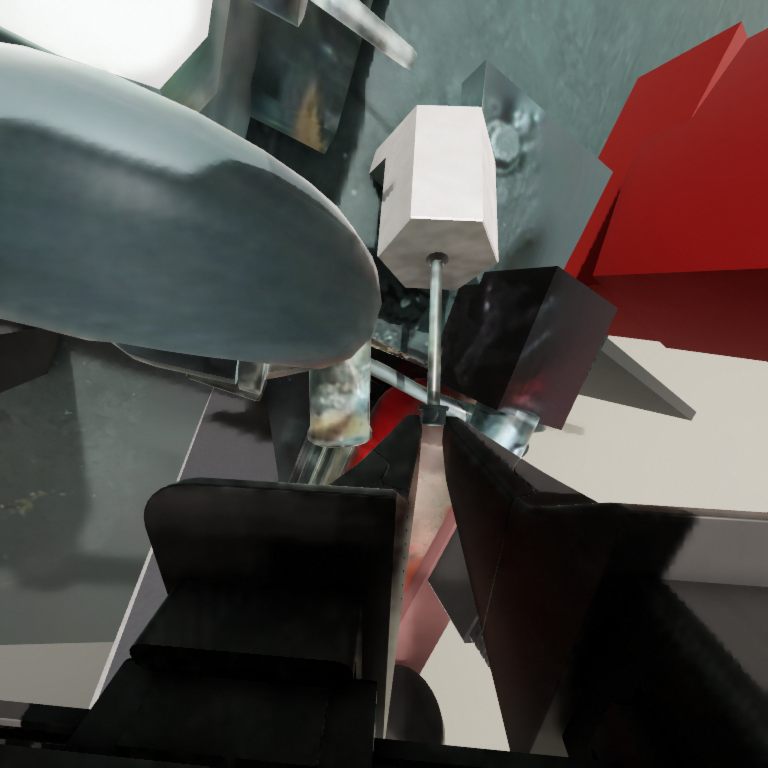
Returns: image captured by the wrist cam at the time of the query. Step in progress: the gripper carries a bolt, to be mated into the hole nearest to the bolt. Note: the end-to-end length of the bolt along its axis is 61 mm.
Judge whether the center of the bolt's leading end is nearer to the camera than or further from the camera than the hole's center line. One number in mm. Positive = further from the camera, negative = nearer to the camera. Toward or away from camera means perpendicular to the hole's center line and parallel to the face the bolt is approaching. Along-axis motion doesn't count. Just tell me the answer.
0
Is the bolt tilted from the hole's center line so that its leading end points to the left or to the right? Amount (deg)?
0°
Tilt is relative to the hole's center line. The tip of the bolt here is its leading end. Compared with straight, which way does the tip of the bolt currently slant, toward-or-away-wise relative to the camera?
Toward the camera
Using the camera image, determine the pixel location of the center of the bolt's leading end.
(436, 262)
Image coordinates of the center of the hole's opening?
(437, 259)
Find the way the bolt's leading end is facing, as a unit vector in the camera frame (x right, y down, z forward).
[0.05, -0.98, 0.19]
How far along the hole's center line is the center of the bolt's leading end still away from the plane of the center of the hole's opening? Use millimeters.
1 mm
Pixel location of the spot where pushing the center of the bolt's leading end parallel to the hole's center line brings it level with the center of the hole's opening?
(436, 259)
